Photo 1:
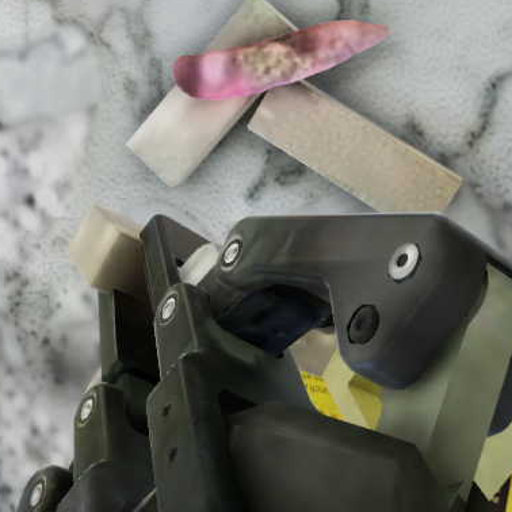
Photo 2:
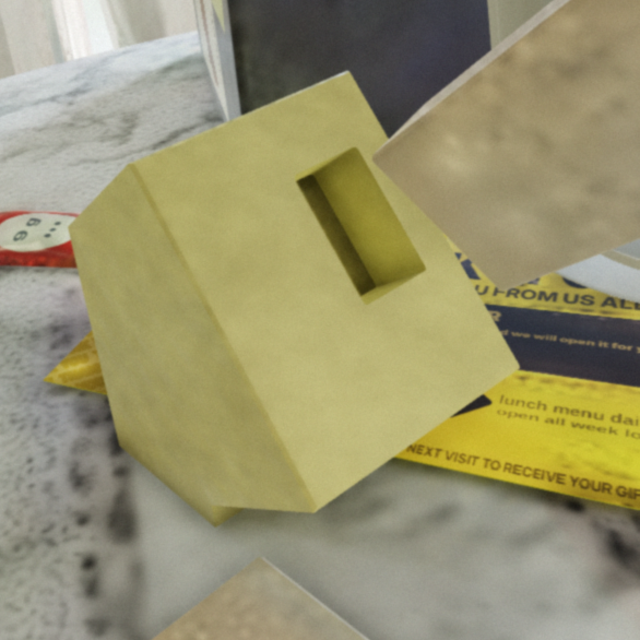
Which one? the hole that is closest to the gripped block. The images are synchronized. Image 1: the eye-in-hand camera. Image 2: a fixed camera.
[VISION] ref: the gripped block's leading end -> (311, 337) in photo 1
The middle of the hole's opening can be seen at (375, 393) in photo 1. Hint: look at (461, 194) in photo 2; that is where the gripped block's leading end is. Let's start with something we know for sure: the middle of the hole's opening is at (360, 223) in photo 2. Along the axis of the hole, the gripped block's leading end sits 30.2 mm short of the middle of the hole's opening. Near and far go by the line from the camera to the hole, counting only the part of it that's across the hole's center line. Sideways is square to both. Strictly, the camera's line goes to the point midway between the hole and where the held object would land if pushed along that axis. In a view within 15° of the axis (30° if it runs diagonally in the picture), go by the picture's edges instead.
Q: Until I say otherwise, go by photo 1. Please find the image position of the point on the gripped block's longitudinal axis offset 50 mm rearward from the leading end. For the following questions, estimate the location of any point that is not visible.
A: (174, 278)

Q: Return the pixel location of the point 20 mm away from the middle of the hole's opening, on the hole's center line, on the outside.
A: (325, 373)

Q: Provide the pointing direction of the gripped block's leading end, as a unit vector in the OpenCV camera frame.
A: [0.75, 0.44, 0.50]

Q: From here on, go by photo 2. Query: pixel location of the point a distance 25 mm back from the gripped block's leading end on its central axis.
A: (613, 105)

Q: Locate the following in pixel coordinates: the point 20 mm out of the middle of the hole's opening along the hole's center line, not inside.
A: (441, 184)

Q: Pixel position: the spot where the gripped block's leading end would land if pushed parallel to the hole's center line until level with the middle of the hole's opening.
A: (332, 251)

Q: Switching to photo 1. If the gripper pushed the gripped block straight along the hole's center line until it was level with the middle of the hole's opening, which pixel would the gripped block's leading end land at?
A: (387, 369)

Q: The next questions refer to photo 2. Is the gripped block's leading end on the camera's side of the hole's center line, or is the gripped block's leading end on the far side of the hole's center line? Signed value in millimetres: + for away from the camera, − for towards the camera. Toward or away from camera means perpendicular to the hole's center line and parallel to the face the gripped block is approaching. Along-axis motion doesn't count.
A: -8.0

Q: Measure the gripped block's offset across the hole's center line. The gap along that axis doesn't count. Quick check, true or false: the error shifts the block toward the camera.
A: True

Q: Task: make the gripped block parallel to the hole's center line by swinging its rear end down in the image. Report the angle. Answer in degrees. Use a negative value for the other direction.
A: +5

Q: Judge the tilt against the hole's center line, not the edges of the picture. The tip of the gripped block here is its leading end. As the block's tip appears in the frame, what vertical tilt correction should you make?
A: Tip tilted up

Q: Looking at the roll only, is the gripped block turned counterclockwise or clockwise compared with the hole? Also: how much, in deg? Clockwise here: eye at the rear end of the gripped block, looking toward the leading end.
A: Counterclockwise, 14 deg

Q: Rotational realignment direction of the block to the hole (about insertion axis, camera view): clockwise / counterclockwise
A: clockwise

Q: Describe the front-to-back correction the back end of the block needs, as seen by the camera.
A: Leaning away from the camera
